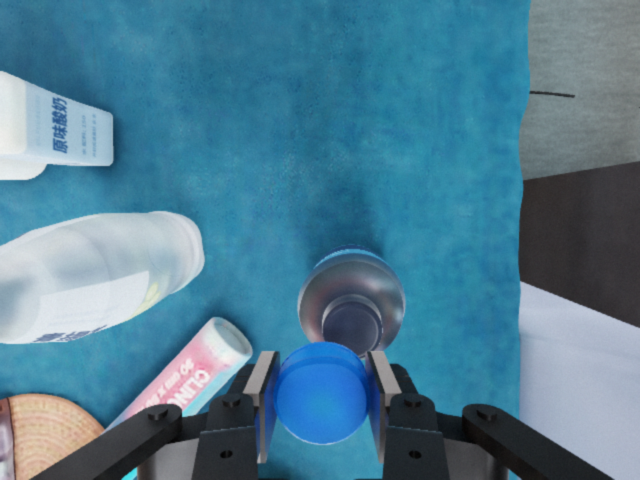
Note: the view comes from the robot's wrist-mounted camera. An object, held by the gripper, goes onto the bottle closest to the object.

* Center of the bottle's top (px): (352, 332)
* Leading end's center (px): (322, 382)
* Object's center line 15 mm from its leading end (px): (322, 402)
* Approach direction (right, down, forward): [0.06, -0.08, 1.00]
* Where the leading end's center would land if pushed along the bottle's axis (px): (325, 352)
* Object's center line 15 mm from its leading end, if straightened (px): (320, 402)
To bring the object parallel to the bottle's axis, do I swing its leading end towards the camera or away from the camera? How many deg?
0°
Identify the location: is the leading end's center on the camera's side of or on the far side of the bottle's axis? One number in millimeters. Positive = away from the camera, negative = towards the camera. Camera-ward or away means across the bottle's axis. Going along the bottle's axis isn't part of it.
+10
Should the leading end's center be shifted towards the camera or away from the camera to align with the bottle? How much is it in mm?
Towards, 10 mm
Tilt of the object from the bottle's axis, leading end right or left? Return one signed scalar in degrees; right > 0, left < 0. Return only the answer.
-3
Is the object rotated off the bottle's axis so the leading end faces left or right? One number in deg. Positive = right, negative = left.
-3
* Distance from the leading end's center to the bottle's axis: 16 mm
